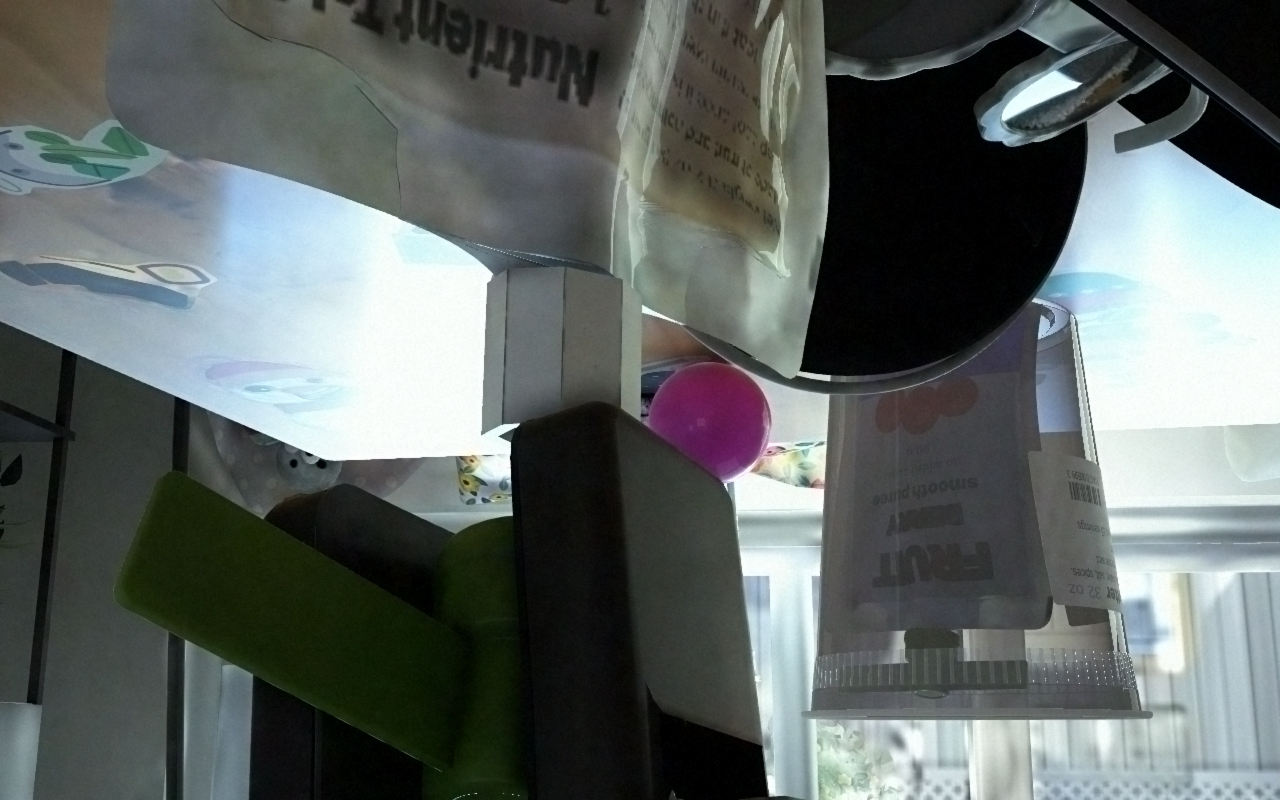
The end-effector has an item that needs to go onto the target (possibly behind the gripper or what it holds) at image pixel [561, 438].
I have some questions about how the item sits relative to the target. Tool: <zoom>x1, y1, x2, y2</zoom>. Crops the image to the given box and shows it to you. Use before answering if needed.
<zoom>190, 150, 840, 800</zoom>
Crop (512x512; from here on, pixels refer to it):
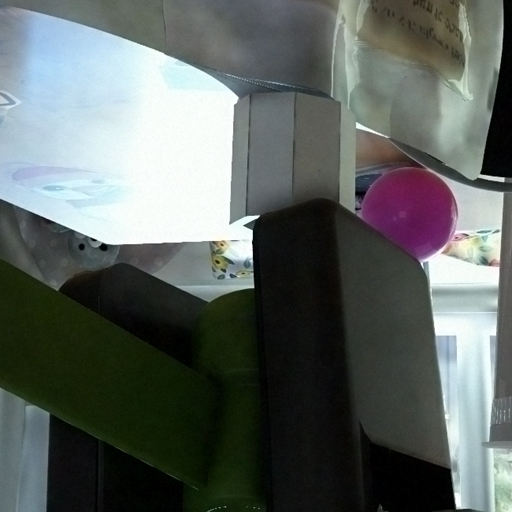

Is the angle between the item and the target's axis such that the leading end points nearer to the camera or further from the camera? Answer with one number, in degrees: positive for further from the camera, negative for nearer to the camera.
+25

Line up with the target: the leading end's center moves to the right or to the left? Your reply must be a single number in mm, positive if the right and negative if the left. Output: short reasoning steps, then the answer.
Leading end at [287, 335], target at [292, 227]
Gap along the axis ≈ 10.8 mm
Pushed straight on, it lands at [289, 228]
Its miss has a component of 2.9 px to the left
Scale that way ≈ 9.92 px/mm
Offset = 2.9 / 9.92 = 0.3 mm
So: +0.3

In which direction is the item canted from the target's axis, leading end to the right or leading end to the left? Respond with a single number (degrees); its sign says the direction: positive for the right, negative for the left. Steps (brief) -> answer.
Leading end at [287, 335]
10 mm back along its center line: [269, 426]
If it were straight, that would be at [285, 438]
The difference has a component of 15.1 px to the left
At about 10.52 px/mm, that's 15.1 / 10.52 = 1.4 mm
Its rear end leans asin(1.4 / 10) = 8° that way, so its leading end points to the right
So: +8

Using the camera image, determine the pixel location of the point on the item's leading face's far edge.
[280, 378]

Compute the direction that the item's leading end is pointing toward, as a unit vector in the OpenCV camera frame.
[0.12, -0.78, 0.61]
